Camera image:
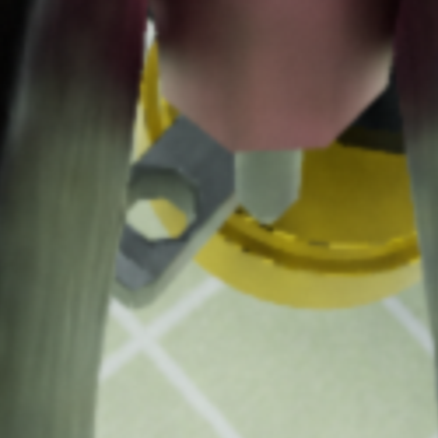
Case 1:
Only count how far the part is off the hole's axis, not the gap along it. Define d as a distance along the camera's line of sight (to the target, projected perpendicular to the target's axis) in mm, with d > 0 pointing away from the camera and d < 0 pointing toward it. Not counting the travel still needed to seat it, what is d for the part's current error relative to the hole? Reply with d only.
-2.7

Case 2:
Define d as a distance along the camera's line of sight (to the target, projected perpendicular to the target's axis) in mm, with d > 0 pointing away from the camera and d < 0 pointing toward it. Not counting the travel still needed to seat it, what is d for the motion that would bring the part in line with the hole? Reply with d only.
2.7

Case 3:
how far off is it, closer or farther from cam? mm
closer, 2.7 mm

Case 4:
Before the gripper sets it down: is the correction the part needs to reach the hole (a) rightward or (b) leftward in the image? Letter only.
b

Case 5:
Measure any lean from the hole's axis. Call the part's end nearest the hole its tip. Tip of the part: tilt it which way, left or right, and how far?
8° to the left

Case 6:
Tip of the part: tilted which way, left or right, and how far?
8° to the right
